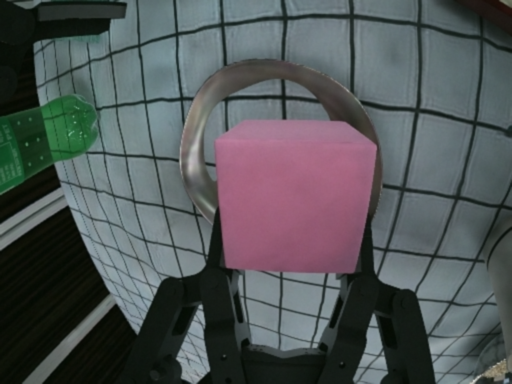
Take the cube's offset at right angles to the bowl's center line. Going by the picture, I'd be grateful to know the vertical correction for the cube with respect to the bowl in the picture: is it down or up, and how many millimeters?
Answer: Down, 13.1 mm
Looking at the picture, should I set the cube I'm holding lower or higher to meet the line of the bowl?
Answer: lower
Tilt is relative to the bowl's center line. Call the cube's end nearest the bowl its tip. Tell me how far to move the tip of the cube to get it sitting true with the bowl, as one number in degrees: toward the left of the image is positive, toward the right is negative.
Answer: -13°
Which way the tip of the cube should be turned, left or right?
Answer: It should be turned to the right.
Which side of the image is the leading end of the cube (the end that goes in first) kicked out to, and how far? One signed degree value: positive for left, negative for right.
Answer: 13°
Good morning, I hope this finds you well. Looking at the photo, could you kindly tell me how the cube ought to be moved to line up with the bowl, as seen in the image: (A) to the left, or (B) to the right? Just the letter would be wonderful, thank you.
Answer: A
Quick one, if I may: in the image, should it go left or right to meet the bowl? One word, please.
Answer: left
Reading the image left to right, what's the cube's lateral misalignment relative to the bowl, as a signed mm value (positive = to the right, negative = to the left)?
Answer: +20.2 mm
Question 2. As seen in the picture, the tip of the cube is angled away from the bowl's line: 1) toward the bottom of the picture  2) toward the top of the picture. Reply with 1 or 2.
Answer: 1
